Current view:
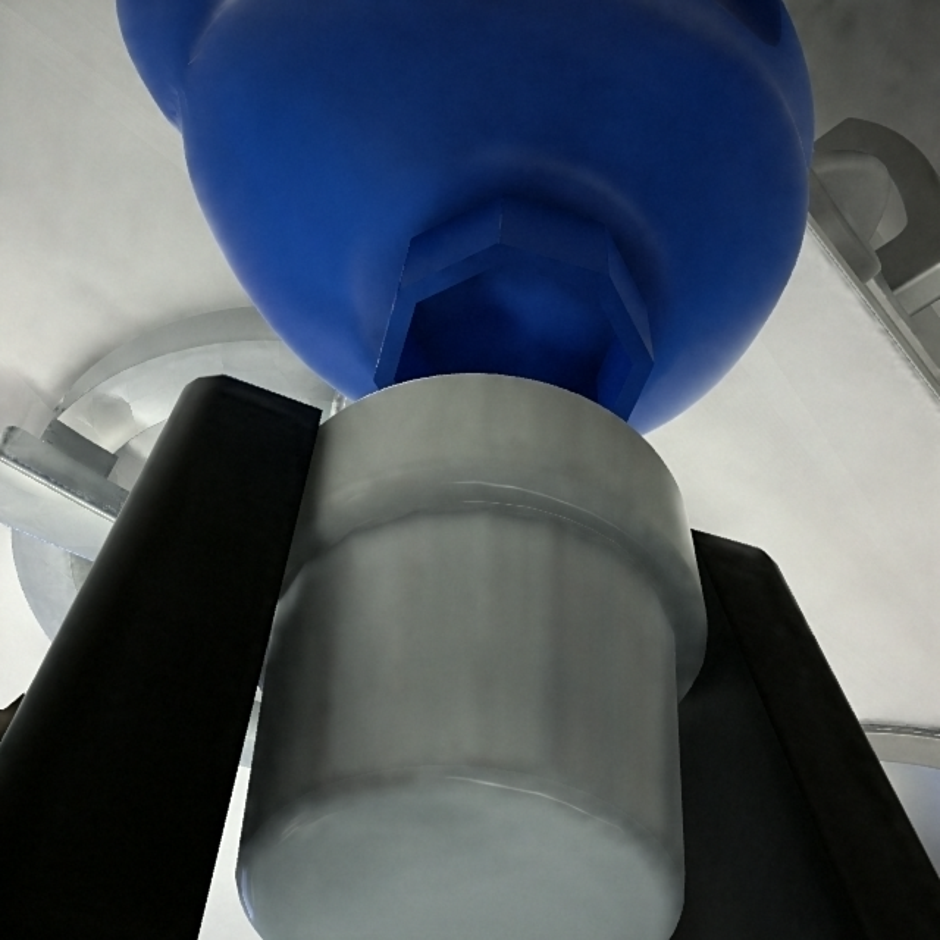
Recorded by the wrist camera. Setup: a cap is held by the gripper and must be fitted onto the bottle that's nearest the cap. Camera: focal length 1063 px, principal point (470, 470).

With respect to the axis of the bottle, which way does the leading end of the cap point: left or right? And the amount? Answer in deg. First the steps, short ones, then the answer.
Leading end at (477, 546)
20 mm back along its center line: (458, 840)
If it were straight, that would be at (456, 841)
The difference has a component of 2.2 px right
At about 22.24 px/mm, that's 2.2 / 22.24 = 0.1 mm
Its rear end leans asin(0.1 / 20) = 0° that way
Answer: 0°
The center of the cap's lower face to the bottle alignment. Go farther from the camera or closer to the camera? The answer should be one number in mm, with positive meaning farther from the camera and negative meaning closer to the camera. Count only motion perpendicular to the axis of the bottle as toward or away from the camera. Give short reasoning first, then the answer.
Leading end at (477, 546), bottle at (512, 373)
Gap along the axis ≈ 16.2 mm
Pushed straight on, it lands at (488, 396)
Its miss has a component of 24.8 px farther from the camera
Scale that way ≈ 11.8 px/mm
Offset = 24.8 / 11.8 = 2.1 mm
Answer: -2.1
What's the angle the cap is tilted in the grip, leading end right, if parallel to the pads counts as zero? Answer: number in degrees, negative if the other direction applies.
2
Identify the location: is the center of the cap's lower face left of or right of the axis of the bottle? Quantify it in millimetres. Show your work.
Leading end at (477, 546), bottle at (512, 373)
Gap along the axis ≈ 16.2 mm
Pushed straight on, it lands at (488, 396)
Its miss has a component of 23.1 px left
Scale that way ≈ 14.02 px/mm
Offset = 23.1 / 14.02 = 1.6 mm
Answer: 1.6 mm left
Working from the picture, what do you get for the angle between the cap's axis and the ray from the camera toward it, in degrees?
41
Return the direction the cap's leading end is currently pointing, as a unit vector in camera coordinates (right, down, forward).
[0.05, -0.60, 0.80]
